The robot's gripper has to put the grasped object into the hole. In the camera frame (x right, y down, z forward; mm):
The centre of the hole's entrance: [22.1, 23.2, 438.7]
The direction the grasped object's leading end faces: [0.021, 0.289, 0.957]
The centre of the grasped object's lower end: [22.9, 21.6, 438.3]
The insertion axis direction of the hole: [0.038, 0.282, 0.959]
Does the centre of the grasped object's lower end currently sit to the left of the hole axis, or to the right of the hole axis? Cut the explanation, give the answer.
right

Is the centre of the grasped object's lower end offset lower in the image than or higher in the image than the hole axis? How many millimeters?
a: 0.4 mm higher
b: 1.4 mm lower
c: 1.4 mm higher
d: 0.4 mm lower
c

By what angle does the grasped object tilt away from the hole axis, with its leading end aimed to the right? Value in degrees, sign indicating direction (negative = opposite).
-1
